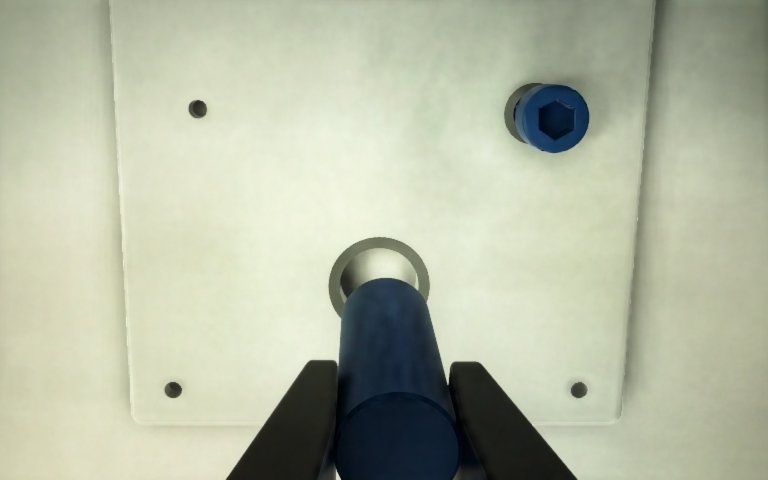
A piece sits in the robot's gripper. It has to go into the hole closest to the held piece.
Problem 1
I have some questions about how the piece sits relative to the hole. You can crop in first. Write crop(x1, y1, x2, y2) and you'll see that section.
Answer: crop(140, 160, 460, 480)
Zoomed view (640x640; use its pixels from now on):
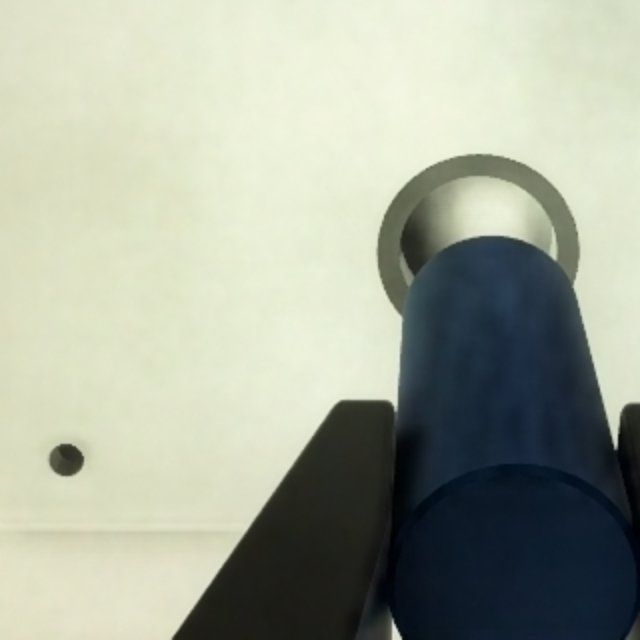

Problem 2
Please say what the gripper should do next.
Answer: Shift the piece 1.7 mm away from the camera. Then guide it straight in.
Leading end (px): (491, 318)
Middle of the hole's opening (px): (478, 253)
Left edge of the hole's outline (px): (399, 262)
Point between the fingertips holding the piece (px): (486, 457)
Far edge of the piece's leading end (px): (500, 400)
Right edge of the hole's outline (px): (557, 243)
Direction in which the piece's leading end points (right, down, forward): [-0.03, -0.25, 0.97]
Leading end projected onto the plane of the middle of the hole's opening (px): (481, 237)
